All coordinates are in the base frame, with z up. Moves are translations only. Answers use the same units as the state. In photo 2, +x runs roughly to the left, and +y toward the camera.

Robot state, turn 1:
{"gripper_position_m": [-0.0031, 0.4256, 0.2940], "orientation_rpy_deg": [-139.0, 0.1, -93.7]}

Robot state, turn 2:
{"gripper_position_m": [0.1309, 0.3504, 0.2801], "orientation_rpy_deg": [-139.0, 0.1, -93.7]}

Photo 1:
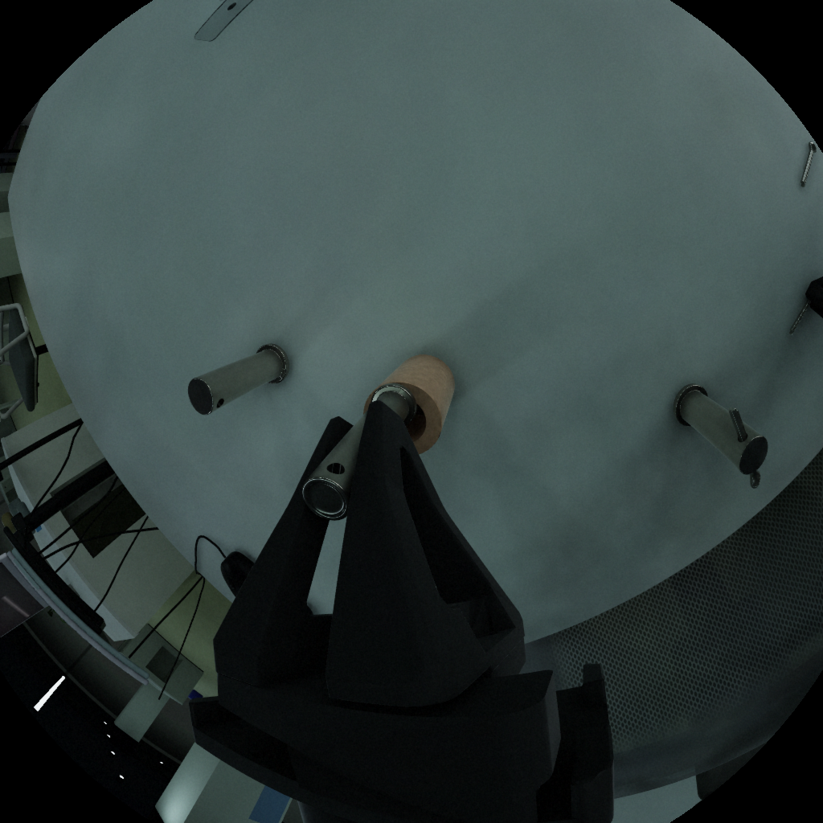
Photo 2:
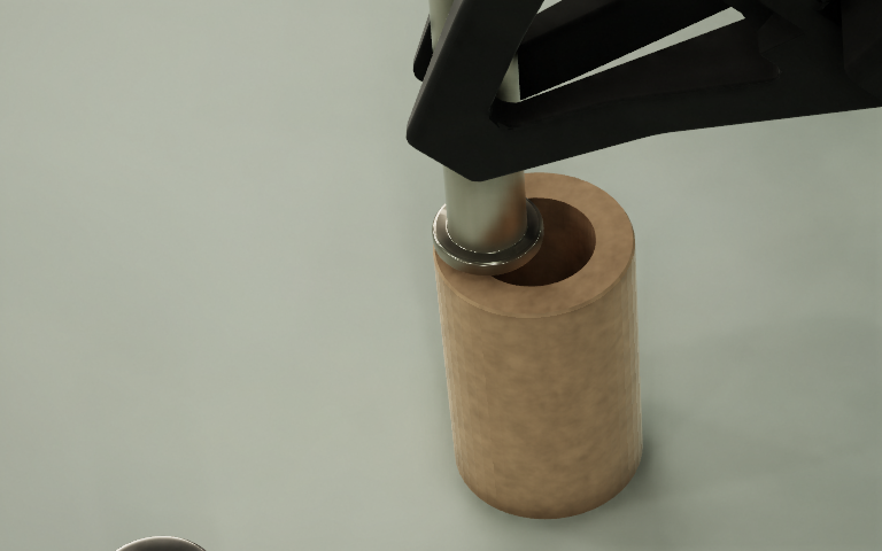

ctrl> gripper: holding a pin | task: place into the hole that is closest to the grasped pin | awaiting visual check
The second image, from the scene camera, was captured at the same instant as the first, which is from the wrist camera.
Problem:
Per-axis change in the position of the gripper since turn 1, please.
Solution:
[0.1340, -0.0752, -0.0139]
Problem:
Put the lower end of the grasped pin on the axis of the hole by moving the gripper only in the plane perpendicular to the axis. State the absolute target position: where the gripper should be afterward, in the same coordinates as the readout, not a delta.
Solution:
[0.1236, 0.3516, 0.2801]
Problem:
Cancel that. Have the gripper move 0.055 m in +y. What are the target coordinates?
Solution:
[0.1309, 0.4054, 0.2801]
